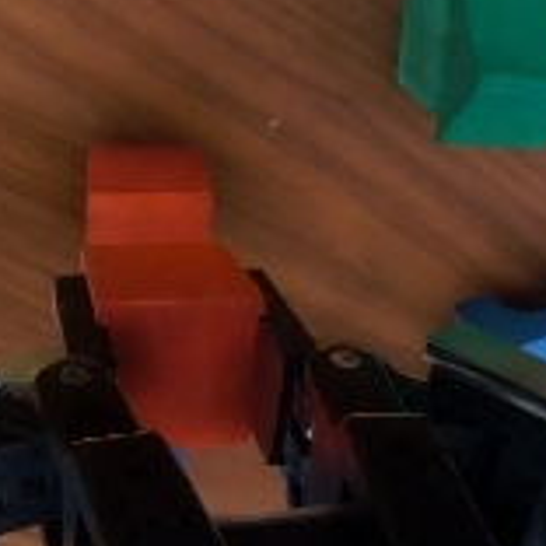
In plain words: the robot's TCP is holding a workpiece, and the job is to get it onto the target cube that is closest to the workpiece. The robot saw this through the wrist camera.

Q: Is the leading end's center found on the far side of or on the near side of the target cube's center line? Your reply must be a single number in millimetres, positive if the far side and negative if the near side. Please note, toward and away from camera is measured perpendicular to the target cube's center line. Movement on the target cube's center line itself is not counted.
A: -1

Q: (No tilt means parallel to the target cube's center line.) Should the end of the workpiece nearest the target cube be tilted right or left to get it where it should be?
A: right

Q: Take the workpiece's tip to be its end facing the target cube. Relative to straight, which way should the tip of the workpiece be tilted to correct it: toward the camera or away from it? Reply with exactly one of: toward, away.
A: toward

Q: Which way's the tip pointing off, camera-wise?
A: Away from the camera.

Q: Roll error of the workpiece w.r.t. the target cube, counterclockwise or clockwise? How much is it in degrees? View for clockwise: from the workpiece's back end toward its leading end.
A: 0.1° clockwise

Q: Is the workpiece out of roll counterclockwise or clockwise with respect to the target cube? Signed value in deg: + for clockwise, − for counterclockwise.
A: 0.1
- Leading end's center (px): [150, 310]
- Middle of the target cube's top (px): [147, 250]
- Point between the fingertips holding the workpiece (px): [156, 317]
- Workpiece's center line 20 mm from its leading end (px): [168, 351]
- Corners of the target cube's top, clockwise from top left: [86, 189], [213, 193], [203, 307], [83, 303]
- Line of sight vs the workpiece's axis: 24.6°
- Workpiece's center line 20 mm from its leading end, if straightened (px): [153, 365]
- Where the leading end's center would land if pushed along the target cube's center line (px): [146, 247]
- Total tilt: 11.5°
